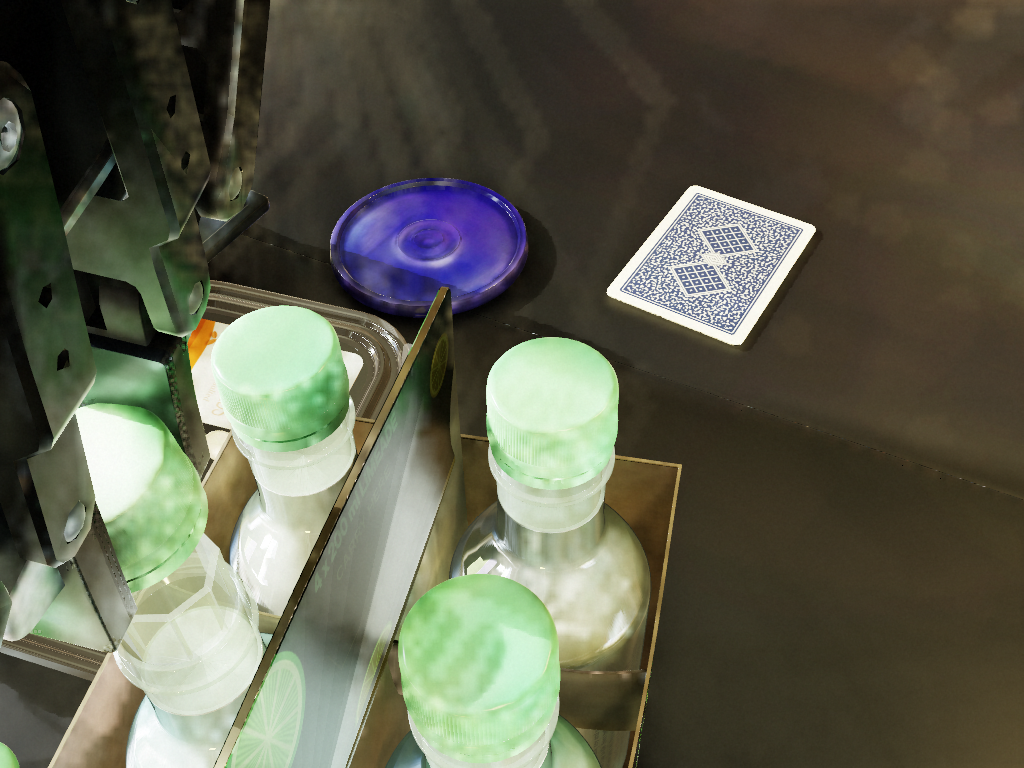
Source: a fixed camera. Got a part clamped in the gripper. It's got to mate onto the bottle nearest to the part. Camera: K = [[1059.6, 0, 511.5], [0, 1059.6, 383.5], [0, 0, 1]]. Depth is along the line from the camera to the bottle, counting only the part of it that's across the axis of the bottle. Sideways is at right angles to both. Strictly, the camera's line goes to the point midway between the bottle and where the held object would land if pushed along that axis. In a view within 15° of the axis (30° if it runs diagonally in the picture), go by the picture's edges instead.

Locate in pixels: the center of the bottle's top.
(158, 570)
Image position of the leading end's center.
(132, 526)
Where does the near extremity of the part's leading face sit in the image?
(160, 582)
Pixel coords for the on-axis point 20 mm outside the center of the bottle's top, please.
(123, 500)
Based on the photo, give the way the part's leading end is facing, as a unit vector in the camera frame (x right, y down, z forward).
[0.12, 0.63, 0.77]
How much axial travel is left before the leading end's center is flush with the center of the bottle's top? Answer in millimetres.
10.4 mm
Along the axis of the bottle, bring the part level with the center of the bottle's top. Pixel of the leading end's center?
(150, 561)
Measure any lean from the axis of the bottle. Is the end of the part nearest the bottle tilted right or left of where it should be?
right
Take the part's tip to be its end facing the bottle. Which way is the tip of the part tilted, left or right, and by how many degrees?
Right, 6 degrees
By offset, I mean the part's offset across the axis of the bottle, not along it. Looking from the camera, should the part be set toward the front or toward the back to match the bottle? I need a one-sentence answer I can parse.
It should be set toward the front.
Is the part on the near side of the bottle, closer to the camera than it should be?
No
